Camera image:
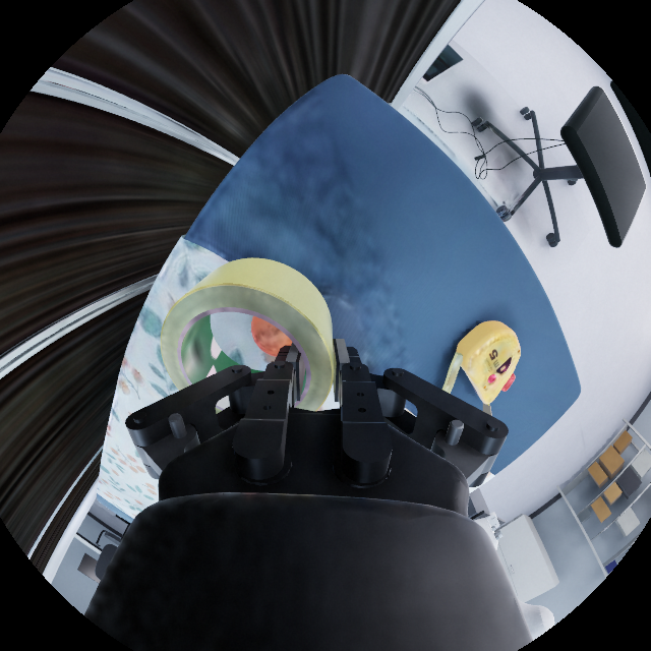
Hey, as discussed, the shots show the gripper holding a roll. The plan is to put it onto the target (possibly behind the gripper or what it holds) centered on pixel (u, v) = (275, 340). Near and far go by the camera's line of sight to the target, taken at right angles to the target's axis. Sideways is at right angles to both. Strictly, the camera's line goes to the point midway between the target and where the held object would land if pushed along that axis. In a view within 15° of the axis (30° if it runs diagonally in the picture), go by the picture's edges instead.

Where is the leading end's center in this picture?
[258, 329]

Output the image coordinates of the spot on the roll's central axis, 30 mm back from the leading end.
[247, 354]

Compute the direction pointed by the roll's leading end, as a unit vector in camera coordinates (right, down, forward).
[0.00, -0.48, 0.88]

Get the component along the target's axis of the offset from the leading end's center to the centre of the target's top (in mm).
8.0 mm

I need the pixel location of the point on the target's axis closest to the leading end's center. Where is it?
[273, 344]

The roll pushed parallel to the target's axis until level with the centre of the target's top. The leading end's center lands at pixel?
[261, 325]

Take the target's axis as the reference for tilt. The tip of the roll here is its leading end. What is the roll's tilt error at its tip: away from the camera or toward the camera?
The tip is off by 6° toward the camera.

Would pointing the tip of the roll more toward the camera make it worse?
Yes

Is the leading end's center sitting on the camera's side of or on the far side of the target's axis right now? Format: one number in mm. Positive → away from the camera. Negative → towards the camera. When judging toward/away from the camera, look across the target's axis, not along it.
-5.5

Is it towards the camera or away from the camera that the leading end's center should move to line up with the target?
Away

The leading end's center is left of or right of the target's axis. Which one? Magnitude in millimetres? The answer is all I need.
Left, 14.1 mm

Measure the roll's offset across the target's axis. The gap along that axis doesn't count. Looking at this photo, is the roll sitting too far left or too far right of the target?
It's sitting too far left.
